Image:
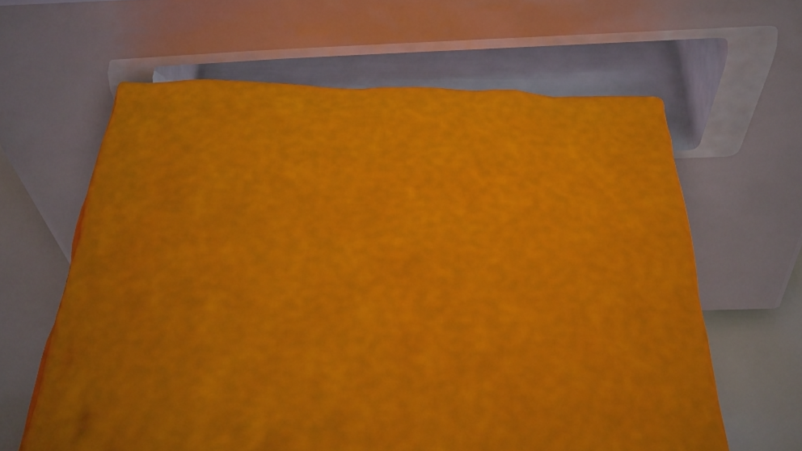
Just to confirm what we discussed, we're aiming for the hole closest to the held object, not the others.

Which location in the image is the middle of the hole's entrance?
(432, 107)
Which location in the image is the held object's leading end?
(382, 130)
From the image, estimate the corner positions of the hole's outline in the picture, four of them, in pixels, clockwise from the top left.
(138, 62), (729, 37), (705, 149), (179, 167)
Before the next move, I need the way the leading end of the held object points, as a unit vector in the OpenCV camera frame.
[0.02, -0.77, 0.64]
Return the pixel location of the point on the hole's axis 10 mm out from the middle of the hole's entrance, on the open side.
(432, 169)
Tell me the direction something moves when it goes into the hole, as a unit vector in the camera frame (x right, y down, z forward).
[0.02, -0.77, 0.64]
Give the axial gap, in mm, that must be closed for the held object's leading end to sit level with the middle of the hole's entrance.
1.0 mm
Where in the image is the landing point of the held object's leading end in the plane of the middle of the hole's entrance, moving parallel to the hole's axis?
(383, 124)
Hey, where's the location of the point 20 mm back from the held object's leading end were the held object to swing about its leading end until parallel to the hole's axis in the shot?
(376, 259)
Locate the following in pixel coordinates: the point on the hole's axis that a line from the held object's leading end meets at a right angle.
(432, 113)
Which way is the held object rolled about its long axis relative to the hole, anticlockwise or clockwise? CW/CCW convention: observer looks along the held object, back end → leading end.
clockwise
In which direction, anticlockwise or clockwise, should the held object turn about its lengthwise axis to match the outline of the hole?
anticlockwise
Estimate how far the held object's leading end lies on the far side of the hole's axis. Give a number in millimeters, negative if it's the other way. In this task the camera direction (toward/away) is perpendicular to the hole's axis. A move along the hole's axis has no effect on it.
3.5
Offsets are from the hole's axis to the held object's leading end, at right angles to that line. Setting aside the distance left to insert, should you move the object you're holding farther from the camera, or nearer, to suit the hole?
Nearer
